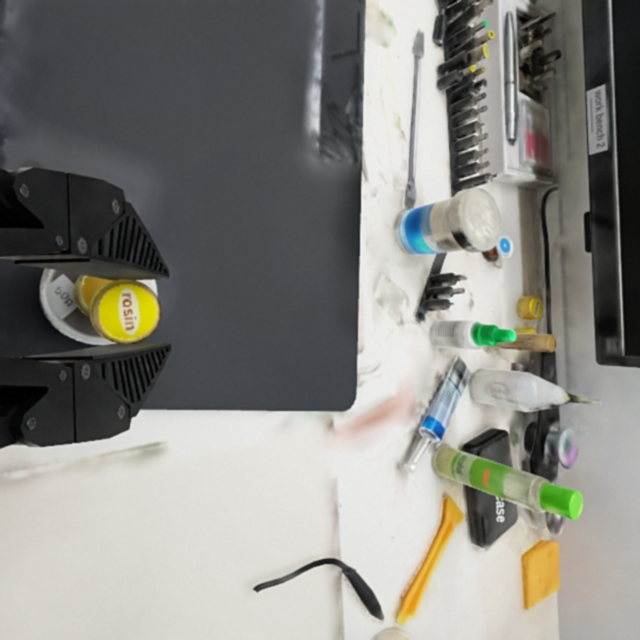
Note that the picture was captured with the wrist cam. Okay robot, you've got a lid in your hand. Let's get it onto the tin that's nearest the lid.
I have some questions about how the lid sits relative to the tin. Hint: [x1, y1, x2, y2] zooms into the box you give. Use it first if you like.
[30, 240, 200, 410]
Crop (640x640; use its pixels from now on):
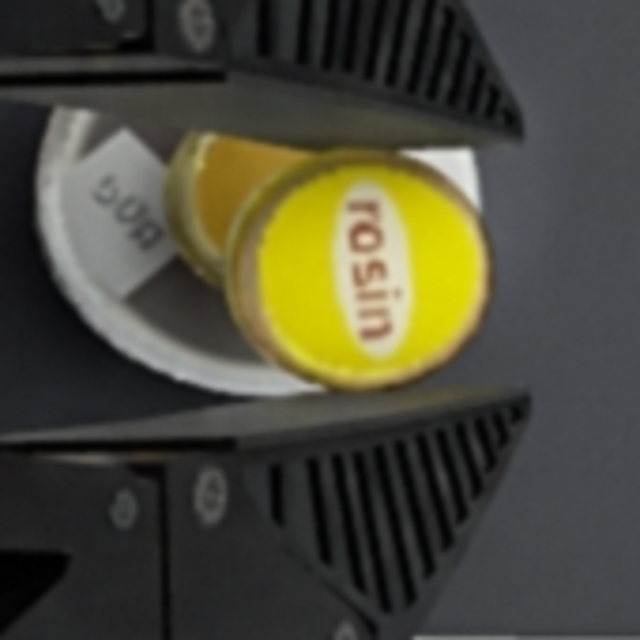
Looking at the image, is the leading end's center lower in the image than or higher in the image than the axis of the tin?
lower
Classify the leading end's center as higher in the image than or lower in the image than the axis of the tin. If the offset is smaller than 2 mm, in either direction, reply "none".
lower
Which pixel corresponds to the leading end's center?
(357, 270)
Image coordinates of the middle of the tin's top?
(295, 196)
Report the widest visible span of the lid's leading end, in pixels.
257 px
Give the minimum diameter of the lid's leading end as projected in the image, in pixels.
238 px
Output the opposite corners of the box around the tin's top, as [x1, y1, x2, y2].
[184, 99, 398, 293]
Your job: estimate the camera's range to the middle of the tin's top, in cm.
25.1 cm
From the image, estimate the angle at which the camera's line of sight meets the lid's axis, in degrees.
11 deg
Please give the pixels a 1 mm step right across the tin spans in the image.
8.0
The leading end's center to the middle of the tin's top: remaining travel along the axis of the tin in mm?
Hard to tell from nearly end-on: roughly 18 to 45 mm. A side view would settle it.
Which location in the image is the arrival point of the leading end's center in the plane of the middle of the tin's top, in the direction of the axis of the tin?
(317, 275)
